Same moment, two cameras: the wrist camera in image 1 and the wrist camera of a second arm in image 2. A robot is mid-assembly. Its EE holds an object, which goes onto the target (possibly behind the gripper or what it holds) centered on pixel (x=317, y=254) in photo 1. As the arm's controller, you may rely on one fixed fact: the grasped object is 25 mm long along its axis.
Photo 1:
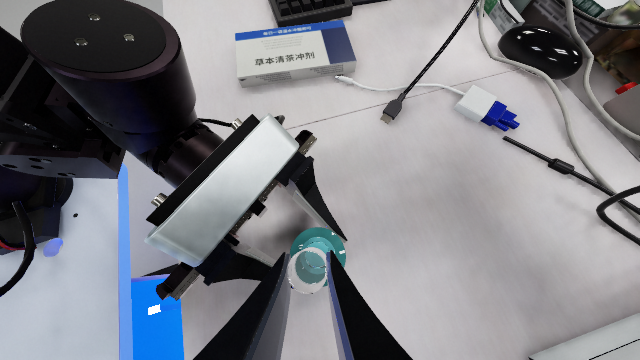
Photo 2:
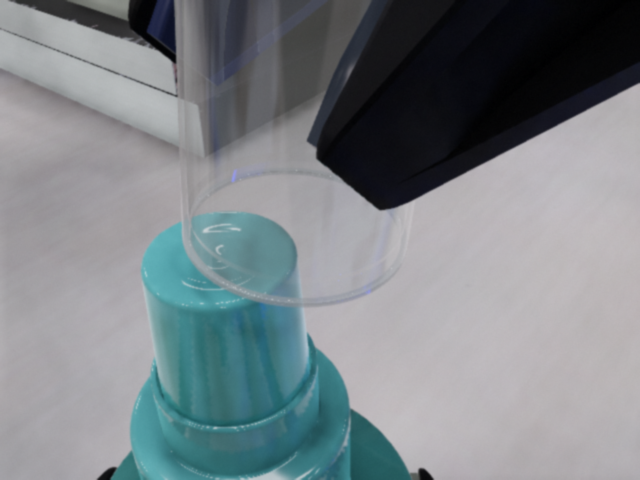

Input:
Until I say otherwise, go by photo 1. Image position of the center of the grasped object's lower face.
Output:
[311, 265]
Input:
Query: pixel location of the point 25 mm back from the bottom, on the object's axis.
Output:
[307, 271]
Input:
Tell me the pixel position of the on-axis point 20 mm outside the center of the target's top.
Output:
[316, 253]
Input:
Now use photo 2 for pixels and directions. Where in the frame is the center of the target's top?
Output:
[219, 252]
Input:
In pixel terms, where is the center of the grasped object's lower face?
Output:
[296, 229]
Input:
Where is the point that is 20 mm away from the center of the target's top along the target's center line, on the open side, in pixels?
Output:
[192, 38]
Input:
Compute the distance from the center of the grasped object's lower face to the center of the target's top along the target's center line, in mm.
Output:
1.8 mm
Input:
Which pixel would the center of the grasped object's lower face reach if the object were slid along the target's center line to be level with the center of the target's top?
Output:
[296, 245]
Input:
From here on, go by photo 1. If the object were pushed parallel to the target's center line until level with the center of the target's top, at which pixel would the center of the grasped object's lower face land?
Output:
[311, 265]
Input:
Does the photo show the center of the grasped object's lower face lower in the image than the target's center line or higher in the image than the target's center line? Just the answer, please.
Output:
Lower
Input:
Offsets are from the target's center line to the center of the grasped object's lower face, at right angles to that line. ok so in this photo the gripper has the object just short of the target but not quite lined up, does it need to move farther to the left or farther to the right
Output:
farther to the right
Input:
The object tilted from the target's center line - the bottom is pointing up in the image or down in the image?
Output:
Up
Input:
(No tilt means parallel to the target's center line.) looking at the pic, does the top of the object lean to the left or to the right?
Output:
left
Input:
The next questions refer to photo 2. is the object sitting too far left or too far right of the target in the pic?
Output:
too far right
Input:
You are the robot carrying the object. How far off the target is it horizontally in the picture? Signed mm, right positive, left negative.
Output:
+7.2 mm
